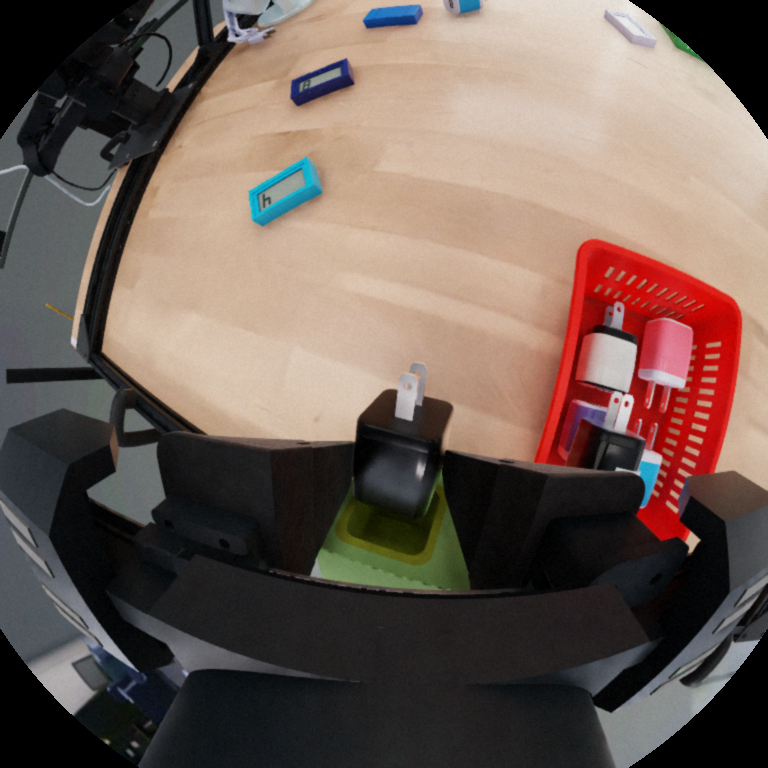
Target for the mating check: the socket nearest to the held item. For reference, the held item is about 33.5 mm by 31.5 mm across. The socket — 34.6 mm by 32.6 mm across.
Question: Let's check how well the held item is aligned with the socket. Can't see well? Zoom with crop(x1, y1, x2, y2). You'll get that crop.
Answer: crop(240, 310, 580, 650)
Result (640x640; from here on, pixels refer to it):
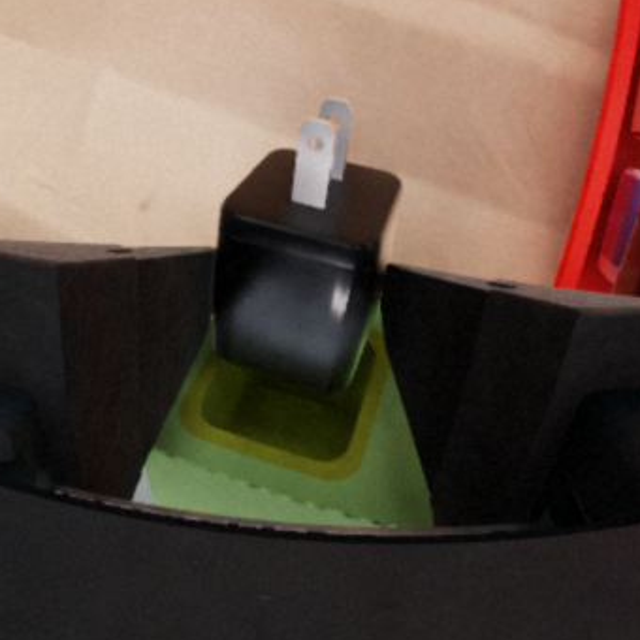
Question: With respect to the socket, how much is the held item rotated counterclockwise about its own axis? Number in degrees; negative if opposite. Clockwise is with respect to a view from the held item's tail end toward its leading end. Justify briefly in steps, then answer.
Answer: Across its leading end, its midline runs from (238, 318) to (358, 355)
Matched to the socket, that would run from (237, 319) to (358, 354)
So it's rolled about 1° clockwise
So: -1
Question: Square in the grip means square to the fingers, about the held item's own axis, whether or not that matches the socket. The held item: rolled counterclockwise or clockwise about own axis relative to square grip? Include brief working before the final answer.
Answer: Across its leading end, its midline runs from (238, 318) to (358, 355)
Square in the fingers, that would run from (233, 330) to (360, 343)
So it's rolled about 16° clockwise
So: clockwise
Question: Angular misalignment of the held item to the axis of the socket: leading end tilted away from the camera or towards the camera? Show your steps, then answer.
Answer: If it were straight, the held item would be seen about 38° from end-on
It's seen about 47° from end-on
Its tail end leans 47 - 38 = 9° away from the camera, so its leading end points towards the camera
So: towards
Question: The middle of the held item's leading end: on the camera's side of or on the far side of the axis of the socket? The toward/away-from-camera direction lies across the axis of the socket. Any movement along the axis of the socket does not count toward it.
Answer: far side
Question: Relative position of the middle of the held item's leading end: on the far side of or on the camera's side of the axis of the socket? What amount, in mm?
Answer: 10.7 mm to the far side
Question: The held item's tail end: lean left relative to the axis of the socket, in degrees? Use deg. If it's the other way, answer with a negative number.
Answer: -2
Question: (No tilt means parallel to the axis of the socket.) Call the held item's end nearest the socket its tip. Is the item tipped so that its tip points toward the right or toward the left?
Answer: Its tip points toward the left.
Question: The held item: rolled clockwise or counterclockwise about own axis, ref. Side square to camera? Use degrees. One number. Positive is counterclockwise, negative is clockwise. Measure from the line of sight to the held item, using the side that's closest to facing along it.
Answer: -13
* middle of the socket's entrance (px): (291, 381)
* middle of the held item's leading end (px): (297, 337)
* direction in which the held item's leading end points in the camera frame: [-0.08, 0.91, 0.40]
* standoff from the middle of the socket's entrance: 2.5 mm
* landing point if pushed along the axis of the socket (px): (296, 344)
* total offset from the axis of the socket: 10.7 mm
